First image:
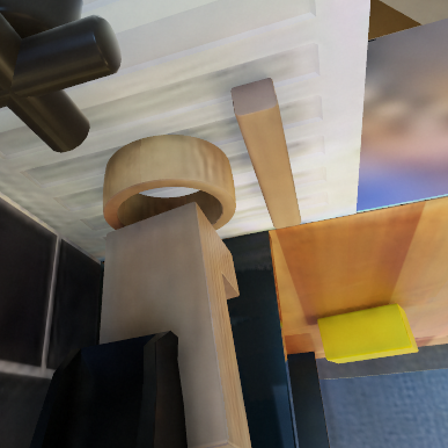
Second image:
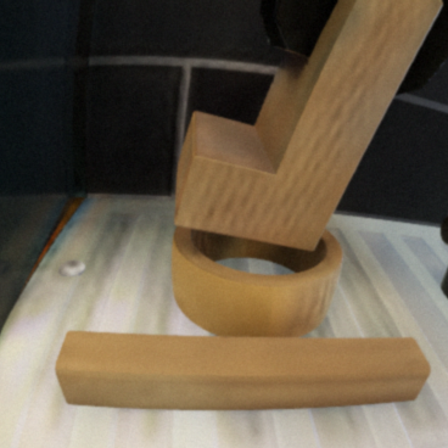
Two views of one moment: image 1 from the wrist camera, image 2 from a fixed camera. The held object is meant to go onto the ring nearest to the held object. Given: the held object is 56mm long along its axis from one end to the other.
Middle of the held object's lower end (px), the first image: [172, 243]
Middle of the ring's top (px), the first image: [170, 213]
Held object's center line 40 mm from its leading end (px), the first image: [182, 385]
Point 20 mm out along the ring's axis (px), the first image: [173, 278]
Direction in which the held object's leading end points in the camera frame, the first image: [-0.09, -0.69, 0.72]
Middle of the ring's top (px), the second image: [259, 238]
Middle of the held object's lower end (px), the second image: [239, 205]
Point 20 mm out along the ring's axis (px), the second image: [272, 155]
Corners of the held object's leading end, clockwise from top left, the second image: [177, 165], [286, 190], [314, 253], [173, 227]
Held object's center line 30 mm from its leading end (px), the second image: [289, 79]
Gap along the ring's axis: 7.2 mm
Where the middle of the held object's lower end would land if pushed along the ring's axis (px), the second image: [235, 233]
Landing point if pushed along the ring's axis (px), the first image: [171, 222]

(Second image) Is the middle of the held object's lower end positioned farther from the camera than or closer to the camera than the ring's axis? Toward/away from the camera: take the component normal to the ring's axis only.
Farther

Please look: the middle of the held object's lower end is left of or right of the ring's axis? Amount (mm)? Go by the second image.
Left, 5.6 mm

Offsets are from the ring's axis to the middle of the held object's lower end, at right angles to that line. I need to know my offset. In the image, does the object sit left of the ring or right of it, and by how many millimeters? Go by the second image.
Left of it, 5.6 mm

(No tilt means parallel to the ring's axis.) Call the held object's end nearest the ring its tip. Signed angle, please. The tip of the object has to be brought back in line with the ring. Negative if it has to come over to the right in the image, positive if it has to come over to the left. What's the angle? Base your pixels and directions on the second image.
-12°

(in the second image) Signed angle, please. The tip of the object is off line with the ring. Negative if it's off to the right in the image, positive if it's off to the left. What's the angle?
12°

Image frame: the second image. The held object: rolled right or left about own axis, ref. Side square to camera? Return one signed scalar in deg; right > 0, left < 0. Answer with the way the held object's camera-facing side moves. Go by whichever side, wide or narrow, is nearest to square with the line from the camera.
16

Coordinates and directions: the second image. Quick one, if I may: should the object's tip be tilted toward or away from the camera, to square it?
Toward

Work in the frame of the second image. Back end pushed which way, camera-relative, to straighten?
Away from the camera.

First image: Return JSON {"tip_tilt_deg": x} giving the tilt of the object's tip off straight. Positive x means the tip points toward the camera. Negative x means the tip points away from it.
{"tip_tilt_deg": -12}

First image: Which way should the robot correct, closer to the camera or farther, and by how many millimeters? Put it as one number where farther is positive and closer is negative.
-5.7 mm

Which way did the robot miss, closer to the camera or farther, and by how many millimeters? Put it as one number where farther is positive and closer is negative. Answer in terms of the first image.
+5.7 mm
